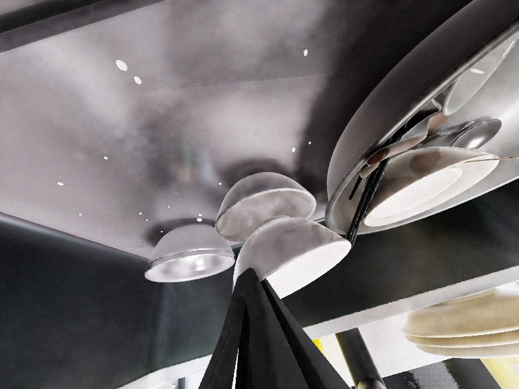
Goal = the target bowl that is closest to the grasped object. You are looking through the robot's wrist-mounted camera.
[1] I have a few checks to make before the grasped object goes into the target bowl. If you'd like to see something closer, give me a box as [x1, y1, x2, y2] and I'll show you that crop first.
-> [170, 110, 360, 300]
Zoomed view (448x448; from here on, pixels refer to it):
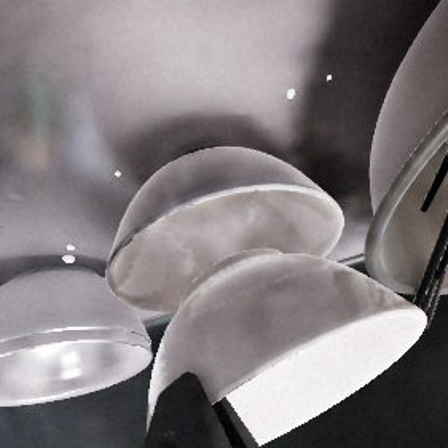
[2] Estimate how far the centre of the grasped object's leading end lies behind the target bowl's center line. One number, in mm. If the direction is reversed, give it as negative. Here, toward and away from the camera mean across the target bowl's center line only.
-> 0
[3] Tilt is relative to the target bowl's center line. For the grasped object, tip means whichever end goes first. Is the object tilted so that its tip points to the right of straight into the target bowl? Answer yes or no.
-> no
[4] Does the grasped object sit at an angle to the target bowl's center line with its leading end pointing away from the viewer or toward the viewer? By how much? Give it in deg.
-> away, 5 deg
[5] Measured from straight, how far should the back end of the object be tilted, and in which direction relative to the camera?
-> 5°, away from the camera
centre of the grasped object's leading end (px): (233,285)
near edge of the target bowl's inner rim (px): (211,200)
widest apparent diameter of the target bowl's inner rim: 235 px
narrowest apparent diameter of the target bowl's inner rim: 104 px
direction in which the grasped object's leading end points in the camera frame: [-0.39, -0.67, 0.63]
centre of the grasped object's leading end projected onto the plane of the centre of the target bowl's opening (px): (227,263)
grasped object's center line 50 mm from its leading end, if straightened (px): (268,403)
